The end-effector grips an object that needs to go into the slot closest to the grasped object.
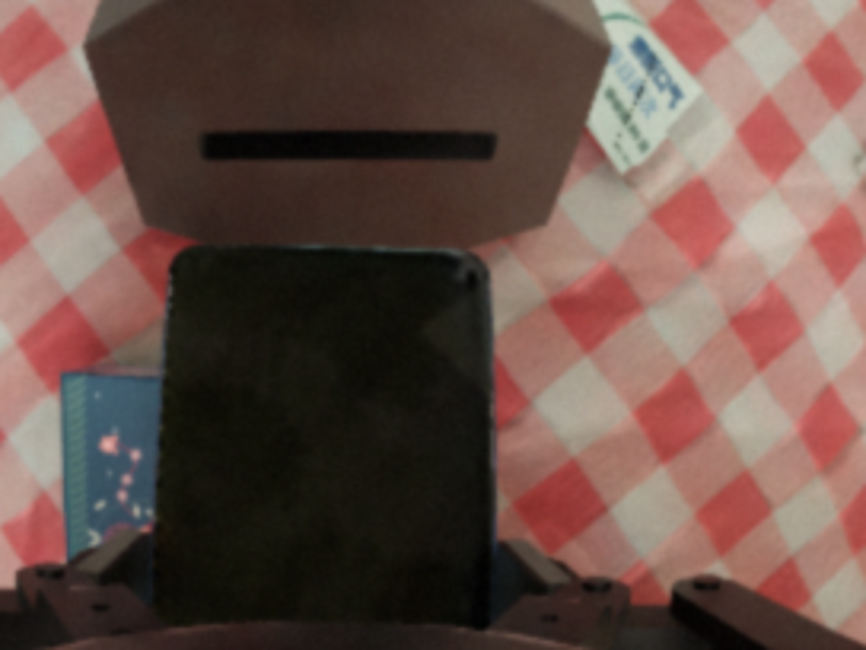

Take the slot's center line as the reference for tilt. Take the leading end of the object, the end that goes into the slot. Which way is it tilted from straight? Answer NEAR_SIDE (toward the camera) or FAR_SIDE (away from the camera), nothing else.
NEAR_SIDE
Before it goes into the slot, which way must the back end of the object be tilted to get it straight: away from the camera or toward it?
The back end must be tilted 12° toward the camera.
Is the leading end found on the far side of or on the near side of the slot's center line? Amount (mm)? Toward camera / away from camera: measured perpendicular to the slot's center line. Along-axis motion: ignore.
0 mm
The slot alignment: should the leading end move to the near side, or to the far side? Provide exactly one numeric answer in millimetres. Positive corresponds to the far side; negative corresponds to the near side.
0
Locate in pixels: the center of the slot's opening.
(348, 145)
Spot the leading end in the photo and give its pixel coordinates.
(328, 249)
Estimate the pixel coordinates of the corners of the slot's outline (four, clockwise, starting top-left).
(195, 132), (499, 132), (492, 160), (202, 160)
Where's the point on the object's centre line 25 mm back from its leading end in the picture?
(327, 352)
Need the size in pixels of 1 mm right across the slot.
3.8
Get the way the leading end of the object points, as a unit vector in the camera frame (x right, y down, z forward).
[0.03, -0.93, 0.37]
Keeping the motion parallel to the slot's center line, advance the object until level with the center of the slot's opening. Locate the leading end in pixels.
(329, 146)
